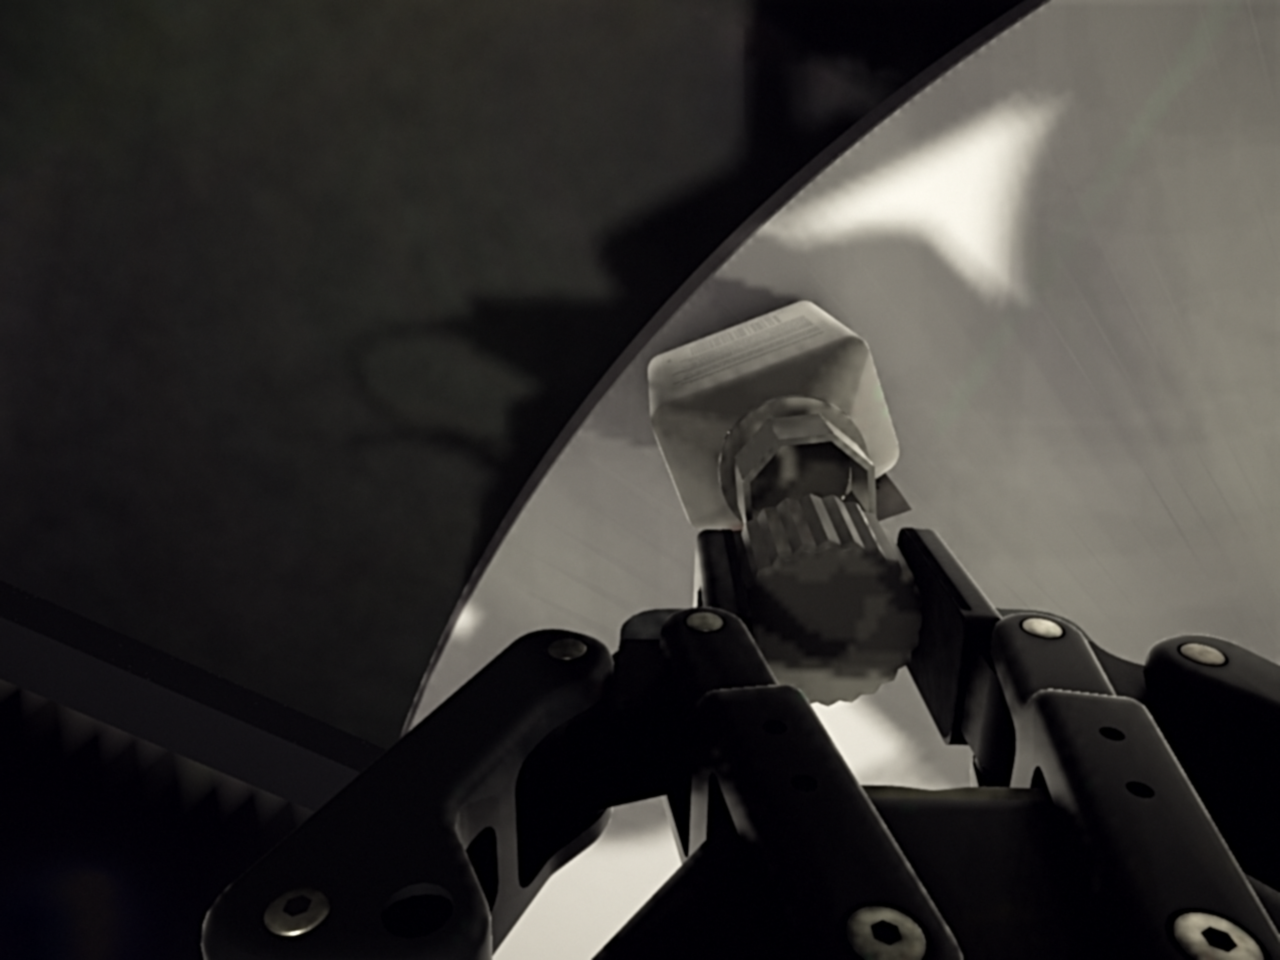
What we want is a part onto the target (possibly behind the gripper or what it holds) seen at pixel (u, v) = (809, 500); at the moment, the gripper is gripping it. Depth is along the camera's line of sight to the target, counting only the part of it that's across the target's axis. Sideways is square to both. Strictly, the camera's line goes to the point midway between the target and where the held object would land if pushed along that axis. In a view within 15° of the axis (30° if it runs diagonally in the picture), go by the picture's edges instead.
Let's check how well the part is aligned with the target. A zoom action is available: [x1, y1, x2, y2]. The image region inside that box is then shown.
[660, 340, 1030, 710]
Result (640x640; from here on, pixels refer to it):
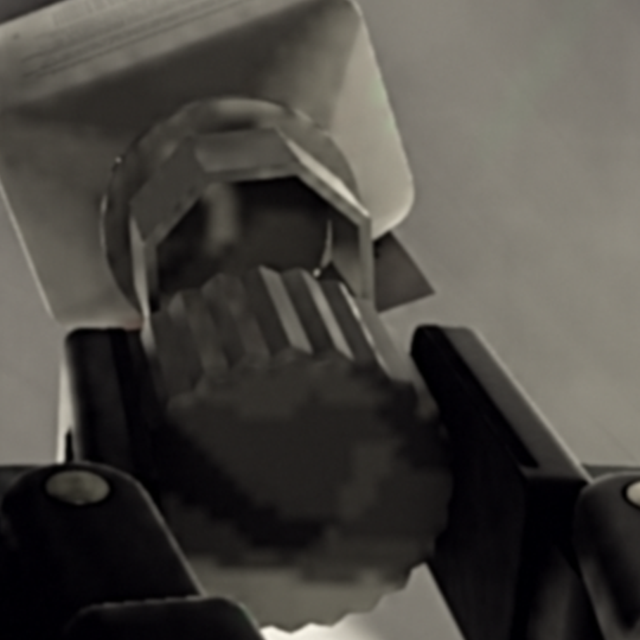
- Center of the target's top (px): [259, 276]
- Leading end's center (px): [258, 406]
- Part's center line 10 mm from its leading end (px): [275, 453]
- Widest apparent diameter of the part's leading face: 311 px
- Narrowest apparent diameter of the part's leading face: 268 px
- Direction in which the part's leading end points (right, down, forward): [0.00, -0.38, 0.92]
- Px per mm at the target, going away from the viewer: 8.2
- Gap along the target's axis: 12.3 mm
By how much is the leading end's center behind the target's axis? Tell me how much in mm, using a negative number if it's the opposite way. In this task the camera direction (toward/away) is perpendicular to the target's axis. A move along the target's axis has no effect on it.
8.6
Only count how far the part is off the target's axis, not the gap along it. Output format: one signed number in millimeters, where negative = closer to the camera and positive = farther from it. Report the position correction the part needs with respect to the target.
-8.6
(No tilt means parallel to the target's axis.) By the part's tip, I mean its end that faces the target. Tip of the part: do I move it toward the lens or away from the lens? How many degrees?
Away from the lens, 4°
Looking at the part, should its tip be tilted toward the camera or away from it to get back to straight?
away
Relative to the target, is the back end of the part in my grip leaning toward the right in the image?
No
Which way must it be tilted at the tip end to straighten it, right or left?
left
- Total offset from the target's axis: 10.6 mm
